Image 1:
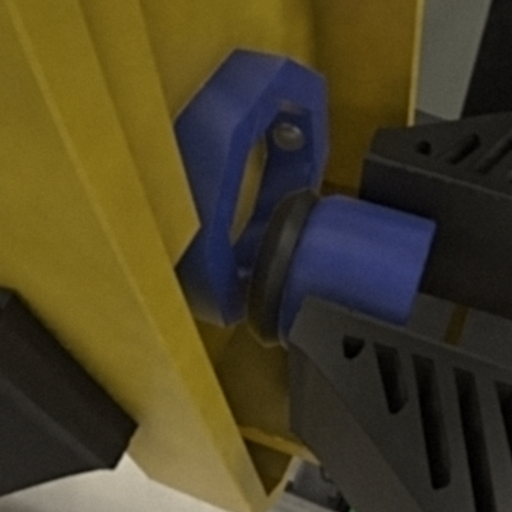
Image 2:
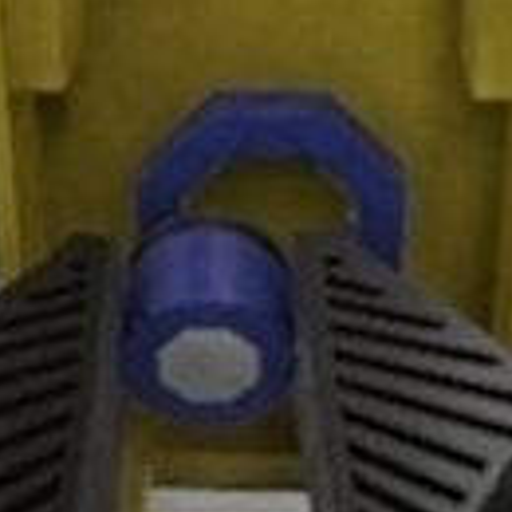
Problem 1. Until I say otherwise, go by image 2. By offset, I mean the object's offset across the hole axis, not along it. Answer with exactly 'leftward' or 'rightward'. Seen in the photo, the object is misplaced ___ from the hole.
leftward

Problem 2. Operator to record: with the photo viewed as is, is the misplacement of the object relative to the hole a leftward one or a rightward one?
Leftward

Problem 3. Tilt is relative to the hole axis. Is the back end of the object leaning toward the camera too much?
No

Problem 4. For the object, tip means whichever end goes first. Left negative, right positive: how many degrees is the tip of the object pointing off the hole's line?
-5°

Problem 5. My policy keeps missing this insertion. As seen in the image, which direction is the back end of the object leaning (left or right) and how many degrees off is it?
Right, 5 degrees

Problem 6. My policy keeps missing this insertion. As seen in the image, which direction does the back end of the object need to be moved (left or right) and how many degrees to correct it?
Left, 5 degrees

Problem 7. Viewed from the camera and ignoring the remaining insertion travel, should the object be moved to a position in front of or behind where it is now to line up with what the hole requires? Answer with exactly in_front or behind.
in_front

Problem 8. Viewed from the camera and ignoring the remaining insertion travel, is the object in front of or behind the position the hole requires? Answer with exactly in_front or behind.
behind

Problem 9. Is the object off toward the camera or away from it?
away
